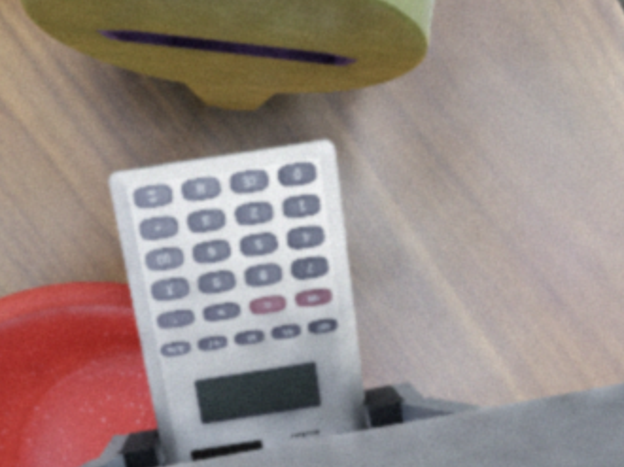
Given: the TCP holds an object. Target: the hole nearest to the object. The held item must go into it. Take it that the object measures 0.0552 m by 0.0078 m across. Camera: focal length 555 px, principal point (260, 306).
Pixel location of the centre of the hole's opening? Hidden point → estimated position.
(229, 47)

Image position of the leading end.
(220, 155)

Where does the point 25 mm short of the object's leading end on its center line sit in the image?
(236, 256)

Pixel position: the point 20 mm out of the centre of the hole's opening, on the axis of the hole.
(222, 135)

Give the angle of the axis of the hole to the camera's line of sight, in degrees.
74

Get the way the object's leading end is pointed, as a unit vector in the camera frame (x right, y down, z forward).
[-0.15, -0.97, -0.19]

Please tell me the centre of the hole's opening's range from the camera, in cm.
14.5 cm

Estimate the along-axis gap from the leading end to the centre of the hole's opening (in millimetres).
25

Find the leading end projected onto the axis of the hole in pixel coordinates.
(220, 155)

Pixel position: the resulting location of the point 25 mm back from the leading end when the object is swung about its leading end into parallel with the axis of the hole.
(212, 257)

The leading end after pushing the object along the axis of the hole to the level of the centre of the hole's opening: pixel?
(229, 47)

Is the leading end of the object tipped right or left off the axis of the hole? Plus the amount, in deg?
14° left

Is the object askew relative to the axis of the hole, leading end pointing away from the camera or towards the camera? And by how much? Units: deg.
1° towards

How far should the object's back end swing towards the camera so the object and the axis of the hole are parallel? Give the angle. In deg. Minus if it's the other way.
+1
